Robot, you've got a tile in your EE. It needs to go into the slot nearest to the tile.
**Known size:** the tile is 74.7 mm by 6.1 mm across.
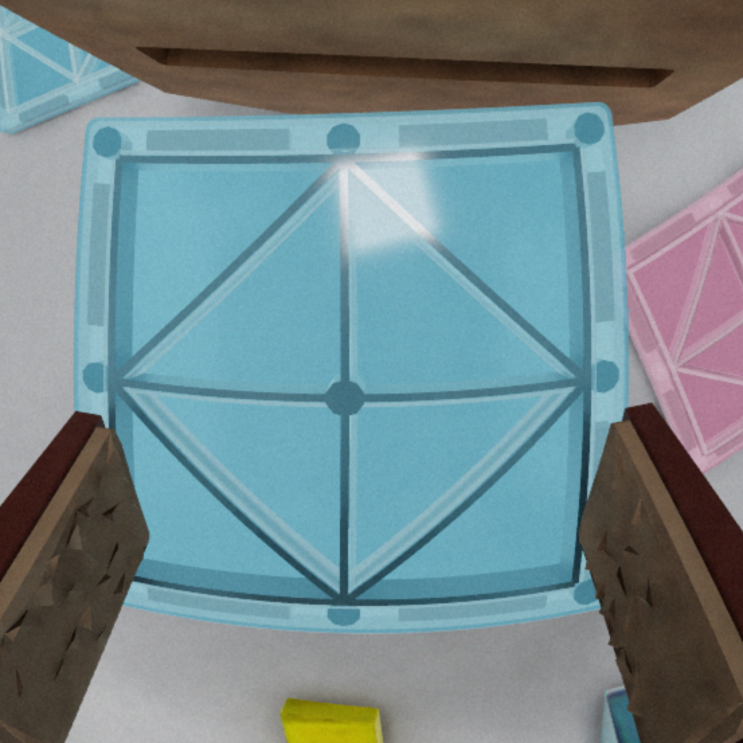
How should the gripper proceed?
Swing the tile's rear end 6 degrees left and 5 degrees to the far side, pivoting on its leading end. Roll it 6 degrees counterclockwise, as seen from its rear end. Move the tile 6.6 mm right and 2.1 mm to the far side. Then push it straight in.
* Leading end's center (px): (344, 117)
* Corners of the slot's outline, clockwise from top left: (132, 46), (677, 69), (652, 88), (163, 65)
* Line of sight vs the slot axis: 75 degrees
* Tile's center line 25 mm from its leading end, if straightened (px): (325, 299)
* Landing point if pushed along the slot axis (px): (349, 60)
